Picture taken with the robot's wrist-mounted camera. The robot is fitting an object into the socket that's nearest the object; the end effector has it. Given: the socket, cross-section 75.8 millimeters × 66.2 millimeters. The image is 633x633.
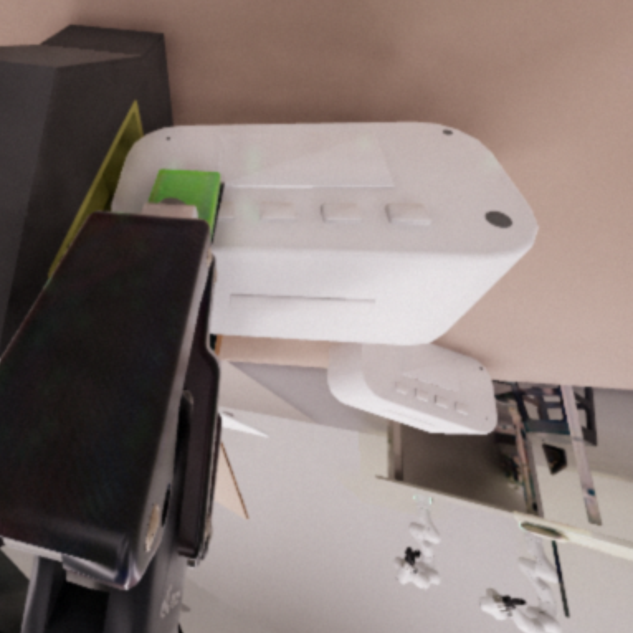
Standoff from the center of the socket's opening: 0.49 cm

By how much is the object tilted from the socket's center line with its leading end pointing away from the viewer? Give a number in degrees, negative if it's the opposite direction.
-4

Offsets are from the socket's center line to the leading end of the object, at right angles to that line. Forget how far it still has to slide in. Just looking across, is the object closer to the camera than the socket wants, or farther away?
farther away
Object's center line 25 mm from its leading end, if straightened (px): (186, 238)
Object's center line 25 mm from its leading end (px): (188, 228)
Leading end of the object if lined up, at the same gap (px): (129, 229)
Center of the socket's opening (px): (118, 227)
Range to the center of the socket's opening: 16.5 cm

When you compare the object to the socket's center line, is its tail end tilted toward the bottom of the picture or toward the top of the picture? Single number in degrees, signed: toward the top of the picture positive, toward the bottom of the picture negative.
10

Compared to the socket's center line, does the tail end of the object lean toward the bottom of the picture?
No

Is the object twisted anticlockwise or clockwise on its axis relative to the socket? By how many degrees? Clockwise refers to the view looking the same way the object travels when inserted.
Clockwise, 9 degrees

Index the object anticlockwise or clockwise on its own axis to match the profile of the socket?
Anticlockwise
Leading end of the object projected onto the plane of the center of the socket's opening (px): (122, 225)
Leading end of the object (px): (132, 227)
